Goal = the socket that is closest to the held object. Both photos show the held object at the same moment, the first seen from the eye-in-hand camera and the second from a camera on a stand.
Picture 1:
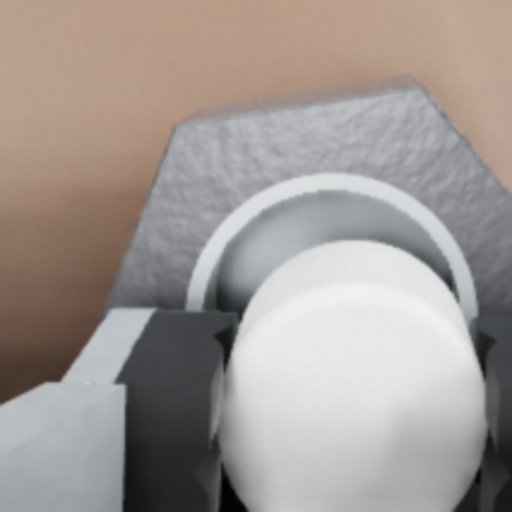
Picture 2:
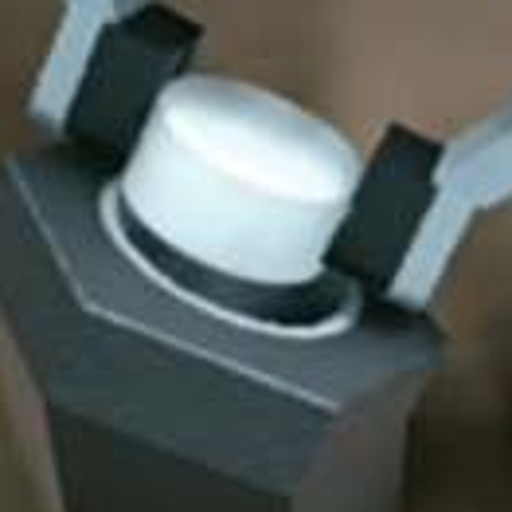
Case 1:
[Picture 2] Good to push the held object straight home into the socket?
Not yet. Shift the held object 2.6 mm right and 4.1 mm toward the camera. Then guide it straight in.
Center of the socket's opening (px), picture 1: (331, 319)
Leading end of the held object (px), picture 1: (353, 355)
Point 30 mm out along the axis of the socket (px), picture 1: (315, 482)
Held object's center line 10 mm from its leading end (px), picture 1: (353, 401)
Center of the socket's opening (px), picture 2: (233, 247)
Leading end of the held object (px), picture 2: (225, 220)
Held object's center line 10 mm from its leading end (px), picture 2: (254, 157)
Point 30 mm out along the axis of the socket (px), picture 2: (328, 53)
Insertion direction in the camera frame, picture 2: [-0.43, 0.82, 0.38]
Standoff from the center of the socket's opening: 1.0 mm
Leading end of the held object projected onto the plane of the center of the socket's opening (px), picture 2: (222, 227)
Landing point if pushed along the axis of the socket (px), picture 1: (353, 351)
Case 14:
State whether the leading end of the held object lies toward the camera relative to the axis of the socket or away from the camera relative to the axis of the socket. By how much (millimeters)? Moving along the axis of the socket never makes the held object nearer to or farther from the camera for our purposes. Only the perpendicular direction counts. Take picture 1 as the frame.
Away, 3.8 mm
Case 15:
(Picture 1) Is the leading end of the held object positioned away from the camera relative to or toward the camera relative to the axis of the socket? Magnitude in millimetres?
Away, 3.8 mm
